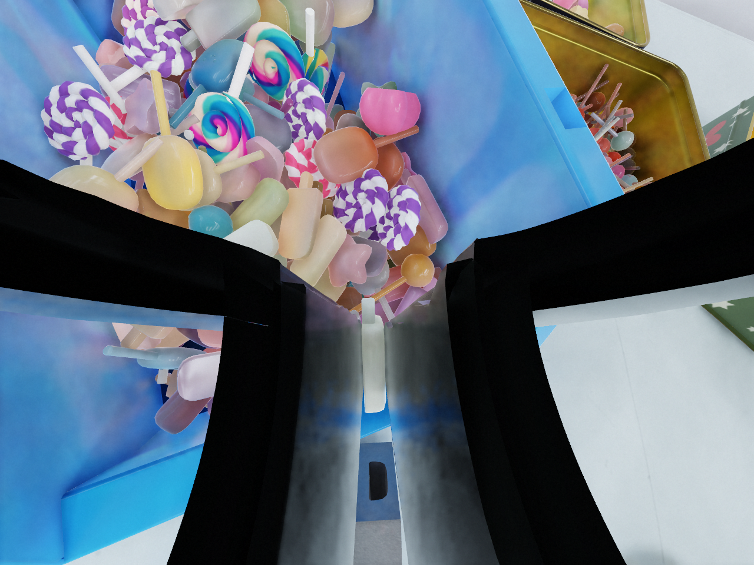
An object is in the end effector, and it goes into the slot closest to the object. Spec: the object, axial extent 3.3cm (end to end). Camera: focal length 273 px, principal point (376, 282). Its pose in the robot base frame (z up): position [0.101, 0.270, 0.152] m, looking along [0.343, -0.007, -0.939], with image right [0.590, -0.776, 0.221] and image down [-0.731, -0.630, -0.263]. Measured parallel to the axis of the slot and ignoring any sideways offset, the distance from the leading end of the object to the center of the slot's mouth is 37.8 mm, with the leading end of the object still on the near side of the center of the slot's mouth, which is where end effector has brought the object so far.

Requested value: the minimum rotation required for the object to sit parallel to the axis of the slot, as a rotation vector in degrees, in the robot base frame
[-2, 1, 0]
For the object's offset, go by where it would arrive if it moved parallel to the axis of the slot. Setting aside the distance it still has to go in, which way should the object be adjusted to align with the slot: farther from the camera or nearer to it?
Farther
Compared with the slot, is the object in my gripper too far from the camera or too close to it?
It's too close to the camera.
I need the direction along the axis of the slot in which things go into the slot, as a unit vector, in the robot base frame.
[-0.62, -0.64, -0.44]
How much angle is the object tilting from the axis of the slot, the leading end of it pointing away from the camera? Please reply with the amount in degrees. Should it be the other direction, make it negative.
2
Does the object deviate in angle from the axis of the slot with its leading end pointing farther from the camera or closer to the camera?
Farther
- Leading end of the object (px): (374, 403)
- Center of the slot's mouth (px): (378, 479)
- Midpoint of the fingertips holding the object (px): (372, 317)
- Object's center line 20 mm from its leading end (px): (372, 341)
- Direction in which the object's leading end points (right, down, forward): [0.02, 0.97, 0.24]
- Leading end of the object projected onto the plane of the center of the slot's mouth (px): (378, 506)
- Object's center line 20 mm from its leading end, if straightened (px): (372, 340)
